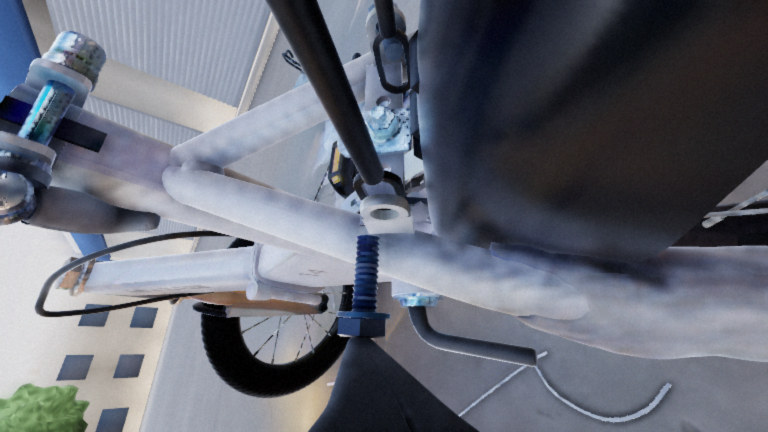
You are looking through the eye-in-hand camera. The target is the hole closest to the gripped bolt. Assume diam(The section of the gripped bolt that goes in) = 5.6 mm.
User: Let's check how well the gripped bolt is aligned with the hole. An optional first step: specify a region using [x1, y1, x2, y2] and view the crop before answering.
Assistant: [300, 190, 480, 370]
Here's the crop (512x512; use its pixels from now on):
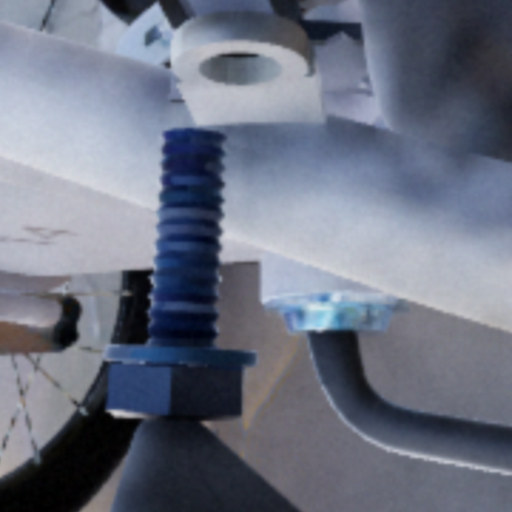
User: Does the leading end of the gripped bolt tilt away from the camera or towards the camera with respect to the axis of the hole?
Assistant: towards
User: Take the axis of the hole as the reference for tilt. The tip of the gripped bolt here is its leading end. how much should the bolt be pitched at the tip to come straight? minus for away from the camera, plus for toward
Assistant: -5°
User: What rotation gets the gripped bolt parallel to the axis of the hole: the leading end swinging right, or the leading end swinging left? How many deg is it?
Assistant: left, 1°
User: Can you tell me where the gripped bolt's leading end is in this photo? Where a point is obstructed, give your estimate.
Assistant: [194, 137]
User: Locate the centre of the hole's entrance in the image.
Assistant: [240, 69]
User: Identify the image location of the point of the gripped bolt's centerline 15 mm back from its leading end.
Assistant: [183, 321]
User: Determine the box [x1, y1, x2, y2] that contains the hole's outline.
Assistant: [199, 52, 280, 85]
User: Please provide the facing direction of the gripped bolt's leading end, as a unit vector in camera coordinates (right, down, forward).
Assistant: [0.04, -0.95, 0.32]
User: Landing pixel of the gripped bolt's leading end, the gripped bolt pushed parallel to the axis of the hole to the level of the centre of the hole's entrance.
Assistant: [197, 68]
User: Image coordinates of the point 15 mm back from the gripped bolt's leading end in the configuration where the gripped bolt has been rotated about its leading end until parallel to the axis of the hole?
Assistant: [186, 320]
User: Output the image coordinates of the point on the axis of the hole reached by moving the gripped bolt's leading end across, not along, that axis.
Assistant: [238, 138]
